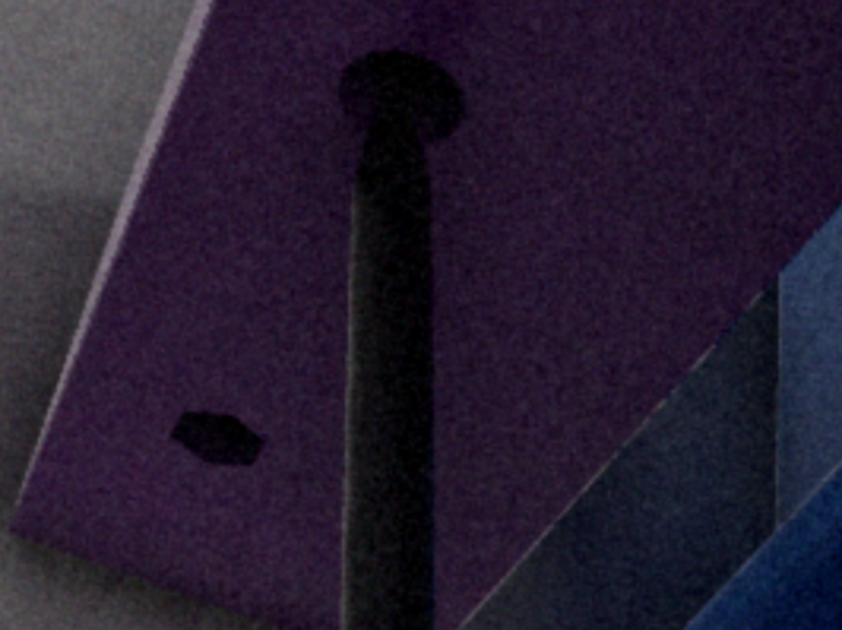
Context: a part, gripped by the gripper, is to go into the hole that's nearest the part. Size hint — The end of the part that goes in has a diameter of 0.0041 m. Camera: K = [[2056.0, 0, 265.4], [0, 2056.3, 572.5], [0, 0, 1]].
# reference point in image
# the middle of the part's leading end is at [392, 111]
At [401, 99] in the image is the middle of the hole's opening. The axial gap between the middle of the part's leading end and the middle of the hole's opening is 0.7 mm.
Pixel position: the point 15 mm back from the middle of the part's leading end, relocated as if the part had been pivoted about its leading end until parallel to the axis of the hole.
[333, 330]
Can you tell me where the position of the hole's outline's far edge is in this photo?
[389, 142]
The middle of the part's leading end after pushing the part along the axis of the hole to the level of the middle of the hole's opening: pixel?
[395, 101]
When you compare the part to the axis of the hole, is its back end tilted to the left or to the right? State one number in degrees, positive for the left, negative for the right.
-10
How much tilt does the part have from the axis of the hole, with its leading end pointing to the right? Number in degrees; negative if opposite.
-10
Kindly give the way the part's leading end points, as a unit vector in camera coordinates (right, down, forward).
[0.04, -0.80, 0.59]
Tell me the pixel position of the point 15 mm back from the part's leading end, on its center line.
[391, 315]
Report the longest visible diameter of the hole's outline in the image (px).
131
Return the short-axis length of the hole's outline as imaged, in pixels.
91
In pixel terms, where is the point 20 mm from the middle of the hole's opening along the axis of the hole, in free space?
[320, 397]
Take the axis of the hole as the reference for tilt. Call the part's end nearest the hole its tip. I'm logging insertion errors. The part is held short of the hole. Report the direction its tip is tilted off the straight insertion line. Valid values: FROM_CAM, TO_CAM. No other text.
FROM_CAM
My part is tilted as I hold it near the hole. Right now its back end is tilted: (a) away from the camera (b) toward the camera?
b
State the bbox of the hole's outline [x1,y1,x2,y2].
[337, 51, 465, 145]
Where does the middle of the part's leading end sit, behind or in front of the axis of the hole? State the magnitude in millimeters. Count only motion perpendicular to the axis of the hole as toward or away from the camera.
0 mm
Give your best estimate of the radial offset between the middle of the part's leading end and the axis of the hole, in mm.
0
